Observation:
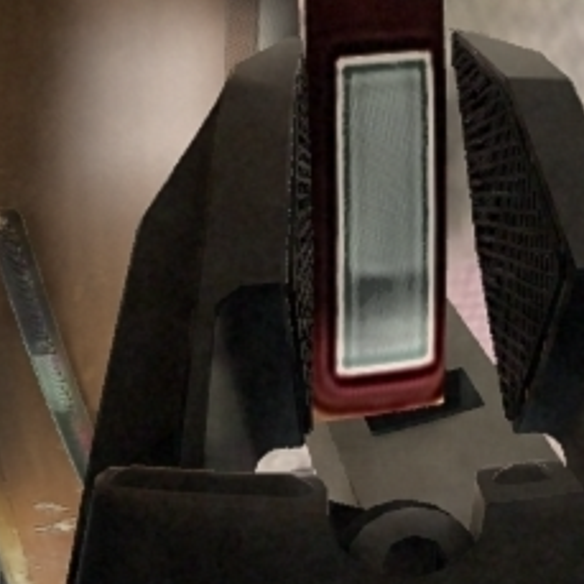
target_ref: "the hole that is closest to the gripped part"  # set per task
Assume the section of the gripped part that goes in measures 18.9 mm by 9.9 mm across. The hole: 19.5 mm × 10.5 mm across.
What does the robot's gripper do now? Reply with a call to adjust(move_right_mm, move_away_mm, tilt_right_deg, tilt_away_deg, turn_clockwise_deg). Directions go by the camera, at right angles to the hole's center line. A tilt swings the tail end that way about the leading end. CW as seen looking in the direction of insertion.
adjust(7.2, 11.2, 0, -20, -7)
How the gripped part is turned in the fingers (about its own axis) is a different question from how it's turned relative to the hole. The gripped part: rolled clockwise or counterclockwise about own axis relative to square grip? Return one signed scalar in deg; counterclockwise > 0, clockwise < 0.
7
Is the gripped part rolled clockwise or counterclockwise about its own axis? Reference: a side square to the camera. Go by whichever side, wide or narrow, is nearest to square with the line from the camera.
counterclockwise
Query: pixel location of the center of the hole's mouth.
x=420, y=401
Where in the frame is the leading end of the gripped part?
x=373, y=405
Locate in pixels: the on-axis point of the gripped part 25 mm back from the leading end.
x=371, y=245
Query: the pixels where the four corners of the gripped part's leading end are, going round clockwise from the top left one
x=305, y=397, x=428, y=386, x=445, y=412, x=311, y=425
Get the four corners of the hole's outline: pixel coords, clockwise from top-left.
x=354, y=395, x=462, y=366, x=487, y=405, x=372, y=437
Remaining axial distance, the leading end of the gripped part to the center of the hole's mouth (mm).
11 mm
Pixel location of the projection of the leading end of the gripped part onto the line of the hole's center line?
x=421, y=354
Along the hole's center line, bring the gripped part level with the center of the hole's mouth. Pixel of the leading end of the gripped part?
x=374, y=451
